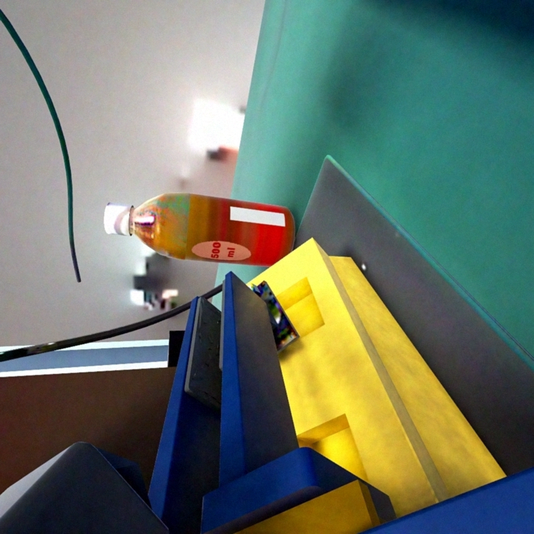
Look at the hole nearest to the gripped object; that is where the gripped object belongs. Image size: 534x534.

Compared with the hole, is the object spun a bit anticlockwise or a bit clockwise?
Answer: anticlockwise

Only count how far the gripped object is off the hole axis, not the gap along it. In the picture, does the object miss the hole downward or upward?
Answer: It misses downward in the picture.

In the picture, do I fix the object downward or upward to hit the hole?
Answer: Fix it upward in the picture.

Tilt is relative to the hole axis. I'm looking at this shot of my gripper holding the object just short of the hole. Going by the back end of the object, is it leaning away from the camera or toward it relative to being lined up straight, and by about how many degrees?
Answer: Toward the camera, 17°

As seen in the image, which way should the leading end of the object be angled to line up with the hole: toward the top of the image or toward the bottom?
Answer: bottom

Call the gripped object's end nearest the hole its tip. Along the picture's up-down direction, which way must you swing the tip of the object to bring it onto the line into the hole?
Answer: Downward

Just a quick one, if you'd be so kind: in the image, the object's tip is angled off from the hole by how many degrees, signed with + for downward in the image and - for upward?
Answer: -8°
